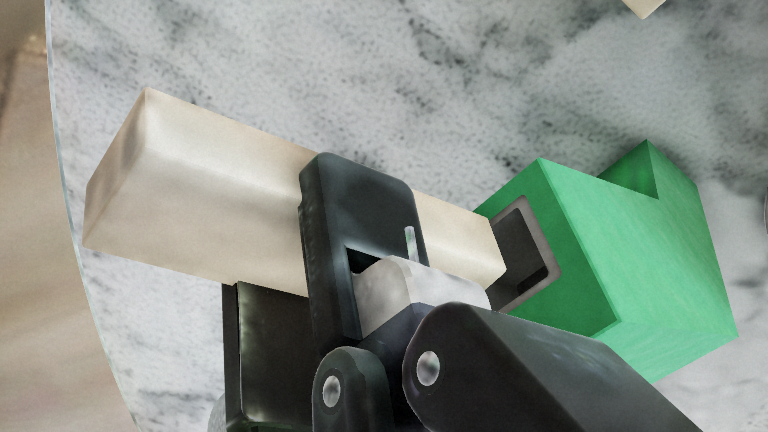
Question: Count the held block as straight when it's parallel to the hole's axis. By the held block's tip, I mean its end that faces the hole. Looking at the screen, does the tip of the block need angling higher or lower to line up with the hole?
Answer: Higher
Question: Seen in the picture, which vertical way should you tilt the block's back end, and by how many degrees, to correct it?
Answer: Down, 7°
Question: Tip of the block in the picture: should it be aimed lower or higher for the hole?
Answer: higher
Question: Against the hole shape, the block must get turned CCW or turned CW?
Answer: CW
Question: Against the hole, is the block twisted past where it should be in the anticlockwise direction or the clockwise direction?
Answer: anticlockwise
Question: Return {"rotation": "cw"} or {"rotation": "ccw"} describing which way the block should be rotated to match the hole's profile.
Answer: {"rotation": "cw"}
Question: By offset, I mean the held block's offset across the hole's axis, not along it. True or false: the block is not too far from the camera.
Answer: False
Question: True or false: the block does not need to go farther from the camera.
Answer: True
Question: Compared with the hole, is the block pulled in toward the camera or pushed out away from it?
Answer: Pushed out
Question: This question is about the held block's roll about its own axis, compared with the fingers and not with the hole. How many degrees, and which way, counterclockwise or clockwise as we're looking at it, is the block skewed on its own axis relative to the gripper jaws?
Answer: 5 degrees counterclockwise
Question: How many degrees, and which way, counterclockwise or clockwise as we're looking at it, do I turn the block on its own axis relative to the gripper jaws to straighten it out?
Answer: 5 degrees clockwise
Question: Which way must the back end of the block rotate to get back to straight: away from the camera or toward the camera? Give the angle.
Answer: Toward the camera, 9°
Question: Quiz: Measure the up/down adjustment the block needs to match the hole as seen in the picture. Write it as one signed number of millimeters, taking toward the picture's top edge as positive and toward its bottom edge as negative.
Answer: +2.0 mm
